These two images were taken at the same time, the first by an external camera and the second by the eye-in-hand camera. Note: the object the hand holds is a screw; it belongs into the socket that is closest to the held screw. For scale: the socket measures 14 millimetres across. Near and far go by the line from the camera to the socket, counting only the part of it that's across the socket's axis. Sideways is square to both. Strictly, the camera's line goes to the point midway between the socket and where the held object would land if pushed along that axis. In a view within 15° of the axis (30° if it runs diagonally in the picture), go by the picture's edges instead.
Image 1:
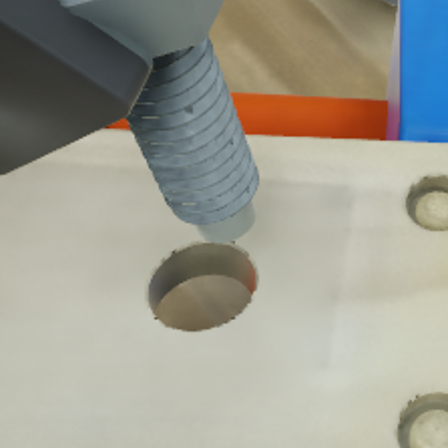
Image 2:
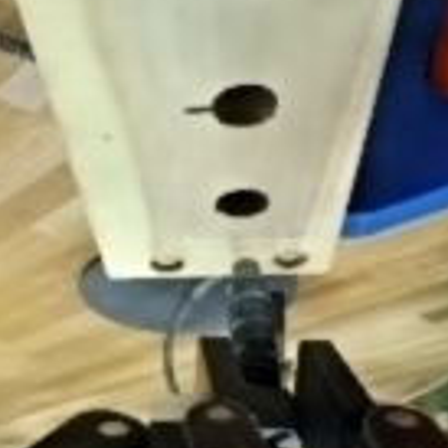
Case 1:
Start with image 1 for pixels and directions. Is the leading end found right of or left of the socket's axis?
right
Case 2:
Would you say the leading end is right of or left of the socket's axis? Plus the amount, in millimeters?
right, 3.4 mm
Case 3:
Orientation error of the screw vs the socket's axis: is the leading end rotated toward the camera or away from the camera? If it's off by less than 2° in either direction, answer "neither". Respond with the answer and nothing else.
toward
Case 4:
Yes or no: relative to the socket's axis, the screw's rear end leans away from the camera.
yes
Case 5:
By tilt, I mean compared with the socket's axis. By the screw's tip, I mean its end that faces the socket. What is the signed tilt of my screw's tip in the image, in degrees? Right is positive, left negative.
11°
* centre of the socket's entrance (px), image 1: (203, 284)
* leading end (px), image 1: (228, 221)
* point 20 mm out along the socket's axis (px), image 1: (198, 211)
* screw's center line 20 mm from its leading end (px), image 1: (189, 130)
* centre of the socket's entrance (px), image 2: (242, 204)
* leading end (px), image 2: (245, 266)
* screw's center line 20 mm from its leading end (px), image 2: (251, 329)
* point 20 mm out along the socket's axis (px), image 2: (244, 271)
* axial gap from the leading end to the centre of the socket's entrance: 16.8 mm
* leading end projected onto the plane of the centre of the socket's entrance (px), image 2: (243, 211)
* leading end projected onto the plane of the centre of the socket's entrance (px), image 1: (229, 282)
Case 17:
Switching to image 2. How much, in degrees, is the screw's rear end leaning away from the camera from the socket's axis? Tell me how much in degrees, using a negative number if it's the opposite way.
-12
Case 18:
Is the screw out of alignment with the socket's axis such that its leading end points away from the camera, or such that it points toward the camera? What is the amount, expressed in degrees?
away, 12°
